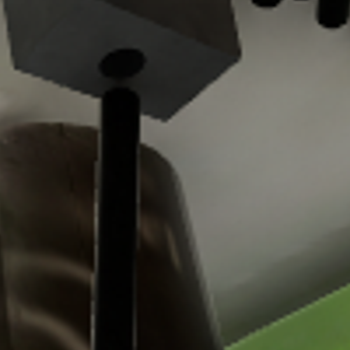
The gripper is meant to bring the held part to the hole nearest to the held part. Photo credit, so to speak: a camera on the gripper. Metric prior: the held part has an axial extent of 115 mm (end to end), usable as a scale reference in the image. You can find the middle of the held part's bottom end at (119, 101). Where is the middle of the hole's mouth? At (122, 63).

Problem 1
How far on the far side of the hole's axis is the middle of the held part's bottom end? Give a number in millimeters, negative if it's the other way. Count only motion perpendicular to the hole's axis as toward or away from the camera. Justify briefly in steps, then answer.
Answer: Leading end at (119, 101), hole at (122, 63)
Gap along the axis ≈ 2.3 mm
Pushed straight in, it lands at (116, 82)
Its miss has a component of 16.6 px further from the camera
Scale that way ≈ 6.02 px/mm
Offset = 16.6 / 6.02 = 2.8 mm
Answer: 2.8
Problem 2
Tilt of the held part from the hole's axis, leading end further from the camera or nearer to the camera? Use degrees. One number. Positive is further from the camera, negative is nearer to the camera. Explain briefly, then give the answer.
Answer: If it were straight, the held part would be seen about 56° from end-on
It's seen about 52° from end-on
Its tail end leans 56 - 52 = 4° nearer to the camera, so its leading end points further from the camera
Answer: 4
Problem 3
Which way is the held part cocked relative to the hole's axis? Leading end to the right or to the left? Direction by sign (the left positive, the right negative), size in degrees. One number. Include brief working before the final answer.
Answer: Leading end at (119, 101)
20 mm back along its center line: (115, 271)
If it were straight, that would be at (149, 275)
The difference has a component of 32.7 px to the left
At about 10.11 px/mm, that's 32.7 / 10.11 = 3.2 mm
Its tail end leans asin(3.2 / 20) = 9° that way, so its leading end points to the right
Answer: -9
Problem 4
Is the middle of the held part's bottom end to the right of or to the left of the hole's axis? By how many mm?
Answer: left, 0.9 mm
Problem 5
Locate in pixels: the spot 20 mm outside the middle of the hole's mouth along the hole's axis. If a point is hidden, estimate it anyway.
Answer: (153, 239)
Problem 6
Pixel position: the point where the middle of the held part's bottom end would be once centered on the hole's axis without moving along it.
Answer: (126, 83)
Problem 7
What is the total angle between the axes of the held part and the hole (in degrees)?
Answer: 10 deg
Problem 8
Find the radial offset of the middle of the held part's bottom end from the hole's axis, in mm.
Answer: 2.9 mm
